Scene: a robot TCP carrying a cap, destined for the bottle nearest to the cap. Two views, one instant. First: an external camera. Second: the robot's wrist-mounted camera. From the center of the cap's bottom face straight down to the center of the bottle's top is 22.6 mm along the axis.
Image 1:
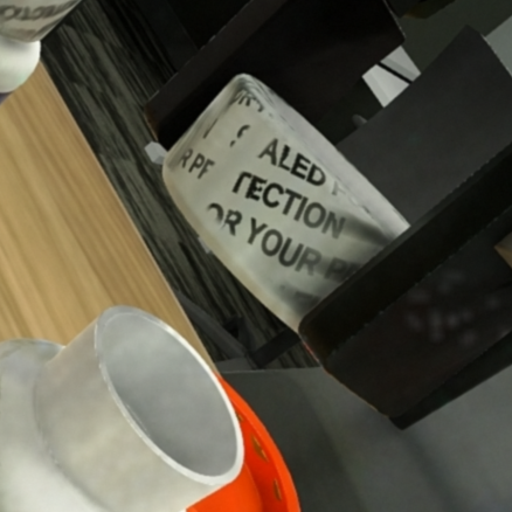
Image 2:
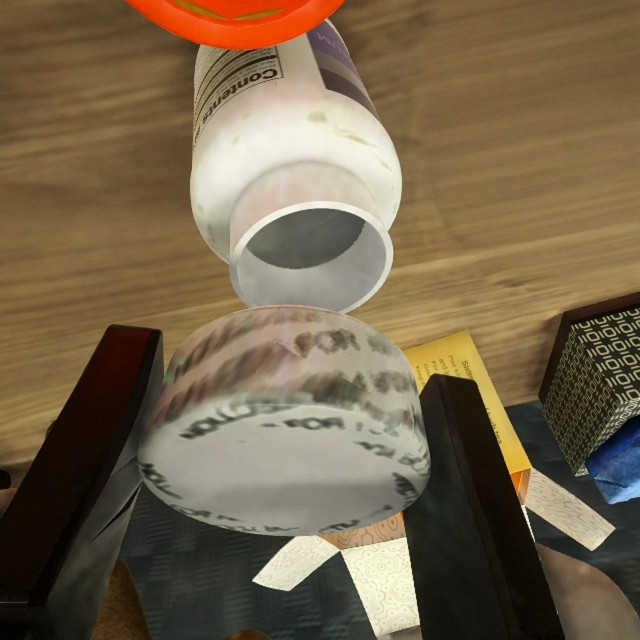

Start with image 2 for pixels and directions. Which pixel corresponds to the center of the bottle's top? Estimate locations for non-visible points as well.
(312, 270)
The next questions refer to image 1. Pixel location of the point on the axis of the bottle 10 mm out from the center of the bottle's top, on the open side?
(222, 354)
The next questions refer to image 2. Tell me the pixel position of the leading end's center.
(293, 385)
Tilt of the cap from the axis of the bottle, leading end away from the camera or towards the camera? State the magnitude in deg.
Away, 6 degrees
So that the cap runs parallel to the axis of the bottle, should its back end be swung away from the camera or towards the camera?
Away
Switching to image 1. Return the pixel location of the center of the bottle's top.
(172, 391)
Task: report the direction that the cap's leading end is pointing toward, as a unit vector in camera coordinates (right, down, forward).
[-0.67, 0.68, 0.31]
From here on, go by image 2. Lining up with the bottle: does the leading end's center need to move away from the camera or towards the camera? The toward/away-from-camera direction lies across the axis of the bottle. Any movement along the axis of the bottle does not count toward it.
Towards
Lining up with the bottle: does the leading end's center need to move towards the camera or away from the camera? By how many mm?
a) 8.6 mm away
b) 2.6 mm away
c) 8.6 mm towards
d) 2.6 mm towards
d
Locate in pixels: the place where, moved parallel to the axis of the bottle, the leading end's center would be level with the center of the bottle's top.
(279, 286)
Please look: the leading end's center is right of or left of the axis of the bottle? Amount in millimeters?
Left, 6.7 mm
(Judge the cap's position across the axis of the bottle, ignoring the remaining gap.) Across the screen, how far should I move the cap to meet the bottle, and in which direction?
6.7 mm to the right
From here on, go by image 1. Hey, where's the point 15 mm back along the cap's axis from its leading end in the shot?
(337, 184)
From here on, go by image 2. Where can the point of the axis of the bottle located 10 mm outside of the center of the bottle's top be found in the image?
(321, 310)
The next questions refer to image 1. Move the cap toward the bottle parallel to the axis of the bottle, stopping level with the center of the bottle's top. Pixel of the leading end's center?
(142, 352)
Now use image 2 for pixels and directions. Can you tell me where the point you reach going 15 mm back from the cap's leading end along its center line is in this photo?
(287, 473)
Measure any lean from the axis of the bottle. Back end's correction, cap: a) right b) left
a
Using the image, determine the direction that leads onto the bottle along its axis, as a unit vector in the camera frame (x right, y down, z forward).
[-0.16, -0.76, 0.63]
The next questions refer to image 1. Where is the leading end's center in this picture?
(257, 262)
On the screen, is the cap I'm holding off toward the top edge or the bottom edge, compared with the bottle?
top
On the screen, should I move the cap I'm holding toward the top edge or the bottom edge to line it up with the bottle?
bottom
